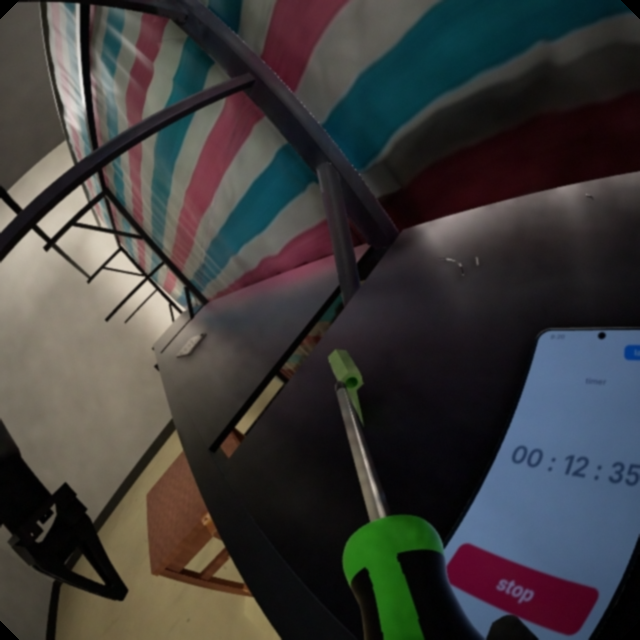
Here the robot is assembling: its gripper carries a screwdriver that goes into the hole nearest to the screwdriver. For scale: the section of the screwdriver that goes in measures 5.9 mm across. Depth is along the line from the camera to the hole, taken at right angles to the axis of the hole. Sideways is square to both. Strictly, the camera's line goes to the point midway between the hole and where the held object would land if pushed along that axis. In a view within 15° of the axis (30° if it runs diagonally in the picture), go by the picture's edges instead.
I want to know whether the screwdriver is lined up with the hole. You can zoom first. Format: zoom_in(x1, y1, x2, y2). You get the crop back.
zoom_in(290, 320, 390, 420)
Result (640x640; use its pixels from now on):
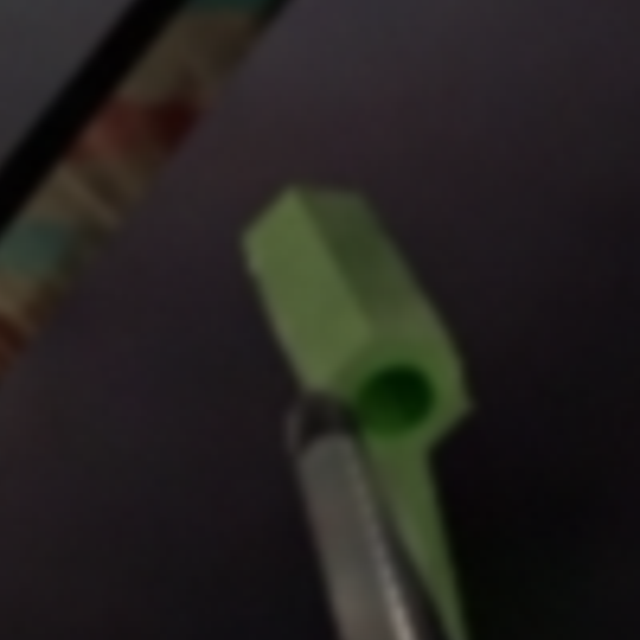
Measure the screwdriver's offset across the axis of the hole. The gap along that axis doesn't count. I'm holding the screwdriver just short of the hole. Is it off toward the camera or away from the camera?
It's off toward the camera.
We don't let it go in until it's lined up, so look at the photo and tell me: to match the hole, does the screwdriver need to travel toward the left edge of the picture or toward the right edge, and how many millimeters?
Toward the right edge, 6.0 mm
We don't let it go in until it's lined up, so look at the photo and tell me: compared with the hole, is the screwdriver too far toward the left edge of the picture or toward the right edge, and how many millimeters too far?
Toward the left edge, 6.0 mm
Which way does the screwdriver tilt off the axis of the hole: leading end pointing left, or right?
Right
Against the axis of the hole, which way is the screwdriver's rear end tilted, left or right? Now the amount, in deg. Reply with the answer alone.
Left, 3°
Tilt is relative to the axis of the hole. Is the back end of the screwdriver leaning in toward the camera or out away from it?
toward
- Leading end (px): (313, 394)
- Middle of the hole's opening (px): (394, 401)
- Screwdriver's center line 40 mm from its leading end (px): (378, 609)
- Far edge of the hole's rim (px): (408, 431)
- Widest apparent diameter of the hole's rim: 84 px
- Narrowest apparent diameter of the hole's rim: 66 px
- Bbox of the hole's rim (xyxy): [354, 366, 433, 436]
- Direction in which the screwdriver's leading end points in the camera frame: [-0.05, -0.17, 0.98]
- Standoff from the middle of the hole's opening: 1.6 mm
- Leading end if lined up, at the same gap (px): (399, 411)
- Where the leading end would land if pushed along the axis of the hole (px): (308, 384)
